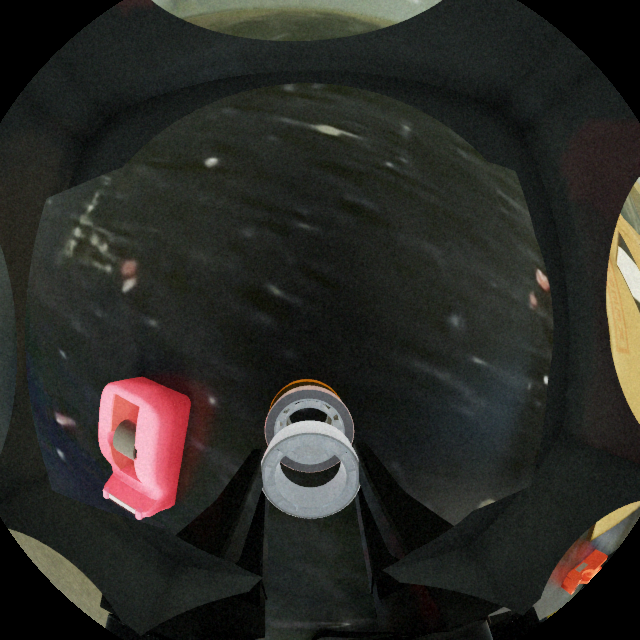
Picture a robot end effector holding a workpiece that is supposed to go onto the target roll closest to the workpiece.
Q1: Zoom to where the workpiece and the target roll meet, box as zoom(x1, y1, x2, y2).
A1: zoom(230, 320, 450, 540)
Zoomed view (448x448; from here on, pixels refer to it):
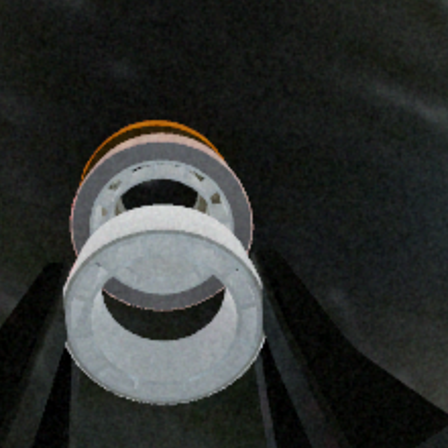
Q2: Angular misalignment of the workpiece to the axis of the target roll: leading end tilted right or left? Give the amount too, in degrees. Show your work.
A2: Leading end at (163, 288)
10 mm back along its center line: (163, 307)
If it were straight, that would be at (163, 307)
The difference has a component of 0.3 px right
At about 5.4 px/mm, that's 0.3 / 5.4 = 0.1 mm
Its tail end leans asin(0.1 / 10) = 1° that way, so its leading end points left
So: Left, 1 degree
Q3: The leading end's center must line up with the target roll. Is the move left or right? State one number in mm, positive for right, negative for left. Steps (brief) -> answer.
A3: Leading end at (163, 288), target roll at (161, 229)
Gap along the axis ≈ 20.4 mm
Pushed straight on, it lands at (163, 257)
Its miss has a component of 1.8 px right
Scale that way ≈ 4.19 px/mm
Offset = 1.8 / 4.19 = 0.4 mm
So: -0.4
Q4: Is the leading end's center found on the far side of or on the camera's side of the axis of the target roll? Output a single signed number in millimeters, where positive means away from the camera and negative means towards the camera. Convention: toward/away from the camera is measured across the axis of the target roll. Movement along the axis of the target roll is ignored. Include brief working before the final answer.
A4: Leading end at (163, 288), target roll at (161, 229)
Gap along the axis ≈ 20.4 mm
Pushed straight on, it lands at (163, 257)
Its miss has a component of 27.9 px away from the camera
Scale that way ≈ 3.85 px/mm
Offset = 27.9 / 3.85 = 7.2 mm
So: 7.2
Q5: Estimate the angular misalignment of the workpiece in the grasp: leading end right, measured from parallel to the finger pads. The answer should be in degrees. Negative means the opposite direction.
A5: 0
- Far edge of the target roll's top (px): (161, 311)
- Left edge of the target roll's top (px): (69, 226)
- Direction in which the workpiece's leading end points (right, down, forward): [-0.04, 0.16, 0.99]
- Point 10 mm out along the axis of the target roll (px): (161, 241)
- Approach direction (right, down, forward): [-0.04, 0.16, 0.99]
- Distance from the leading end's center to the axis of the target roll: 7.2 mm
